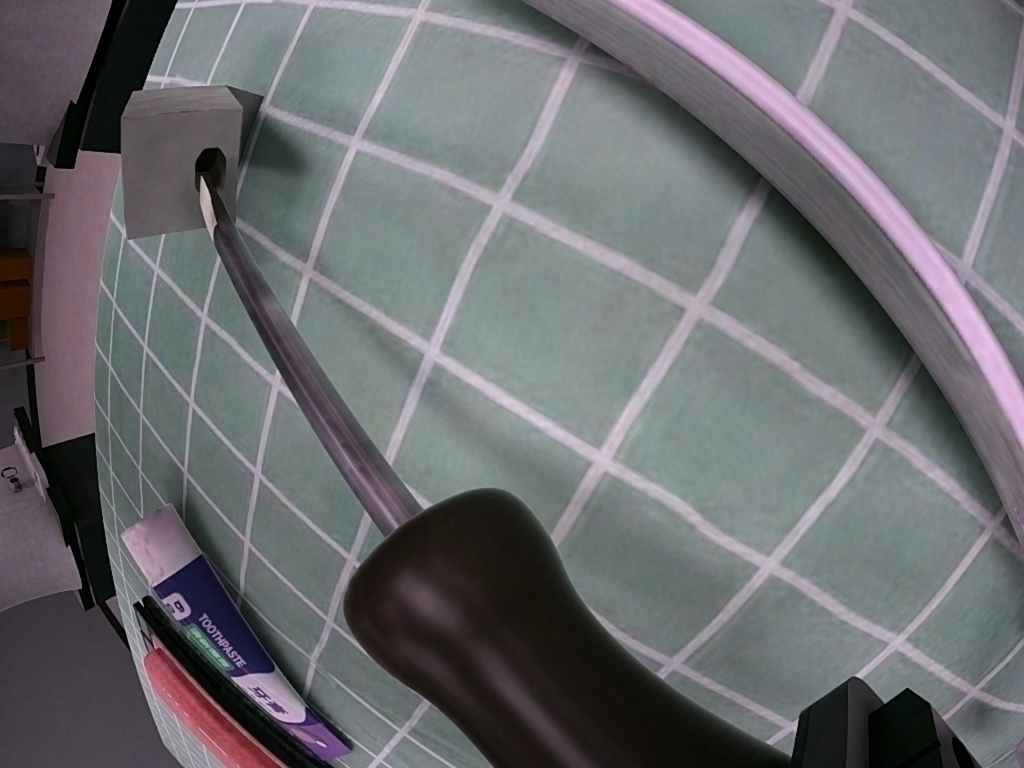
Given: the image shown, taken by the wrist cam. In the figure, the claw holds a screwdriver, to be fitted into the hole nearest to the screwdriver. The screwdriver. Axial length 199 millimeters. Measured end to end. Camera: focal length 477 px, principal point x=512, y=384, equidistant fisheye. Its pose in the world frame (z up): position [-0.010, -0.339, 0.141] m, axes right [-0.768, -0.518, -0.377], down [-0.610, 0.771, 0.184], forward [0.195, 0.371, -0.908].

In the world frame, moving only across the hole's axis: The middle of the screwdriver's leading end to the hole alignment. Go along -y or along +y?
-y
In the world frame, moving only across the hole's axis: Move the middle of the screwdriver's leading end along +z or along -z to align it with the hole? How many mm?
1.2 mm -z
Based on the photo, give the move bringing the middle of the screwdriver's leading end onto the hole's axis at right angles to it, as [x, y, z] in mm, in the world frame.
[-0.5, -3.6, -1.2]
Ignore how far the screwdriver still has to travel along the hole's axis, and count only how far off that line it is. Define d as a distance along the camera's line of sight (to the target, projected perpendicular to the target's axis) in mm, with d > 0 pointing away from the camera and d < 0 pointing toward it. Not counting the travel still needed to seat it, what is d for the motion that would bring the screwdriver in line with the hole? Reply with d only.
-2.2
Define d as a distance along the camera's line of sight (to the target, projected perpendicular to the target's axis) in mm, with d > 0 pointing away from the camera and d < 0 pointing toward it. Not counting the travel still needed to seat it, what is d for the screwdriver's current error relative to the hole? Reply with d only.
2.2
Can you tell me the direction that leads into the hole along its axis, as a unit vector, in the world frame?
[0.94, 0.00, -0.35]
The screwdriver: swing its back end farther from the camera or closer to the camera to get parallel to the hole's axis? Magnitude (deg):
4° closer
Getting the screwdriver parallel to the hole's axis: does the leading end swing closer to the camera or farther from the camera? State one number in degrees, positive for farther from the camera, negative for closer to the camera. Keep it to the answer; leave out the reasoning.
4
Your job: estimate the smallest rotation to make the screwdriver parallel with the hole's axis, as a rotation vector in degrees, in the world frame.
[0, 6, 1]
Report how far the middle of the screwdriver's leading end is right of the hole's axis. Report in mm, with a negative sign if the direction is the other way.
-3.1
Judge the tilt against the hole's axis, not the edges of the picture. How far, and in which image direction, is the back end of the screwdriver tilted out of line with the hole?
5° to the right
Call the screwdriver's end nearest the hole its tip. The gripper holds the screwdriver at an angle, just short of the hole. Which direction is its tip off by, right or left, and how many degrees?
Left, 5 degrees
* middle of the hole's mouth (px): x=210, y=172
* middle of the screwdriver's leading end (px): x=201, y=188
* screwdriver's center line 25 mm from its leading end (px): x=223, y=232
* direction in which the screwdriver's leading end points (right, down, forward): [-0.64, -0.65, 0.40]
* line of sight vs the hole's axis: 18°
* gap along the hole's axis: 2.9 mm
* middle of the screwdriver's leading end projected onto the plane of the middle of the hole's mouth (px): x=201, y=185
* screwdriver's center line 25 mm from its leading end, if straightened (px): x=211, y=228
